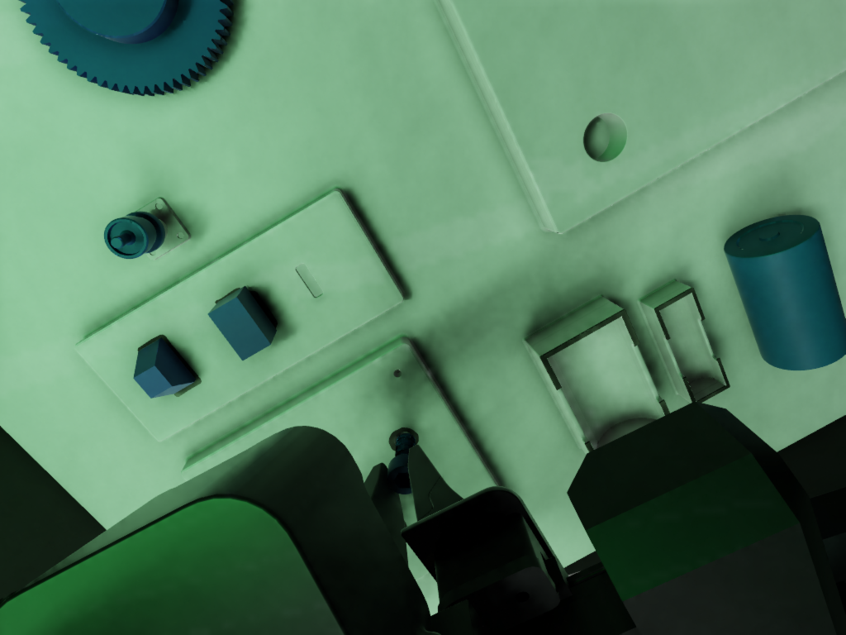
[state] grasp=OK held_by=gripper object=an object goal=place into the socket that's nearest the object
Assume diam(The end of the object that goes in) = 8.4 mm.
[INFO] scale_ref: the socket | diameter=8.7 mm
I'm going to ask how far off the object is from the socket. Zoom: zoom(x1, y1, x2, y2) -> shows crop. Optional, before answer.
zoom(350, 390, 450, 490)
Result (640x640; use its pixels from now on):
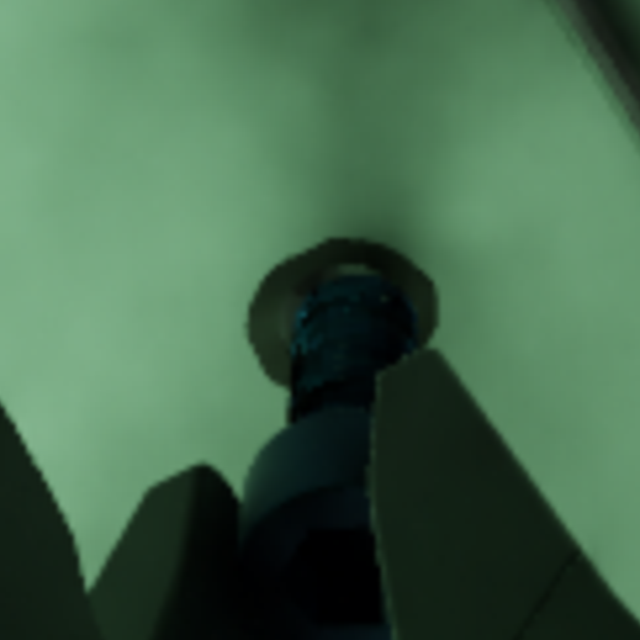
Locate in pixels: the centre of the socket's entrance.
(342, 321)
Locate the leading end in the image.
(356, 324)
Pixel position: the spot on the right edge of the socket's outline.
(407, 309)
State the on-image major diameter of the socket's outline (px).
130
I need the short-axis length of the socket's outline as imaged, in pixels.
111
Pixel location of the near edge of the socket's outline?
(332, 265)
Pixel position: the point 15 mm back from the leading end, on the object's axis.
(352, 452)
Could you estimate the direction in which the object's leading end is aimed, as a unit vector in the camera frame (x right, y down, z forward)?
[-0.02, -0.31, 0.95]
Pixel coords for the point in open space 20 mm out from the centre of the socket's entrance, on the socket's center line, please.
(373, 493)
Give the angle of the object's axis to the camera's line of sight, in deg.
31
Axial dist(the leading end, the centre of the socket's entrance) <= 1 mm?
no
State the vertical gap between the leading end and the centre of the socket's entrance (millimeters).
4.4
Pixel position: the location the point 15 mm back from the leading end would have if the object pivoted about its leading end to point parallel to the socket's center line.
(379, 453)
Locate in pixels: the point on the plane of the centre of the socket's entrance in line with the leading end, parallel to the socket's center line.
(349, 289)
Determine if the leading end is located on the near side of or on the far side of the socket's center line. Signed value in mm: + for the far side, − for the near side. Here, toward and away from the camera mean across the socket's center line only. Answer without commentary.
-2.4
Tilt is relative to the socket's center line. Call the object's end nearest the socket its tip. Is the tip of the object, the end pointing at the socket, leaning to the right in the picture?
Yes
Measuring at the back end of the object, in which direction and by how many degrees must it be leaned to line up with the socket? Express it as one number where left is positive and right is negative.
-6°
